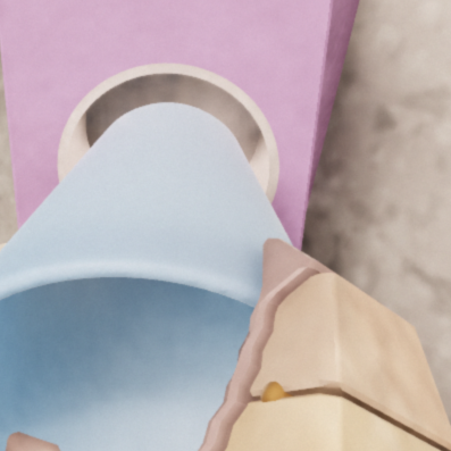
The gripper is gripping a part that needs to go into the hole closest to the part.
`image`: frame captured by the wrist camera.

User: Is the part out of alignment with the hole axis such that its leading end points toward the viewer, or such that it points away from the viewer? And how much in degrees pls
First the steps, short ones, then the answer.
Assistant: Leading end at (169, 164)
50 mm back along its center line: (154, 280)
If it were straight, that would be at (160, 252)
The difference has a component of 30.4 px away from the viewer
At about 3.69 px/mm, that's 30.4 / 3.69 = 8.2 mm
Its rear end leans asin(8.2 / 50) = 9° that way, so its leading end points toward the viewer
So: Toward, 9°
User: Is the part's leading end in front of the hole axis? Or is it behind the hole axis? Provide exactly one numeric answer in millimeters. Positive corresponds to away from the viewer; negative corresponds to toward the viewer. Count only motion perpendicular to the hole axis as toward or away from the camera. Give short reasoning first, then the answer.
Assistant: Leading end at (169, 164), hole at (166, 172)
Gap along the axis ≈ 5.1 mm
Pushed straight in, it lands at (170, 157)
Its miss has a component of 15.6 px toward the viewer
Scale that way ≈ 3.08 px/mm
Offset = 15.6 / 3.08 = 5.1 mm
So: -5.1
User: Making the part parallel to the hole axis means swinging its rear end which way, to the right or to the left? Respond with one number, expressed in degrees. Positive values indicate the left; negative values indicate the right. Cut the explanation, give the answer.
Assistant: -1
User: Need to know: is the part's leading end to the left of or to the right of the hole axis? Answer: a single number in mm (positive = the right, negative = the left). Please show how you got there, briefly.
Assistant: Leading end at (169, 164), hole at (166, 172)
Gap along the axis ≈ 5.1 mm
Pushed straight in, it lands at (170, 157)
Its miss has a component of 2.0 px to the right
Scale that way ≈ 3.34 px/mm
Offset = 2.0 / 3.34 = 0.6 mm
So: 0.6
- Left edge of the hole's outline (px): (66, 161)
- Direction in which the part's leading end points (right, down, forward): [0.10, -0.61, 0.78]
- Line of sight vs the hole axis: 24°
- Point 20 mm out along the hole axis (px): (163, 202)
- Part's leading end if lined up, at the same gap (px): (166, 180)
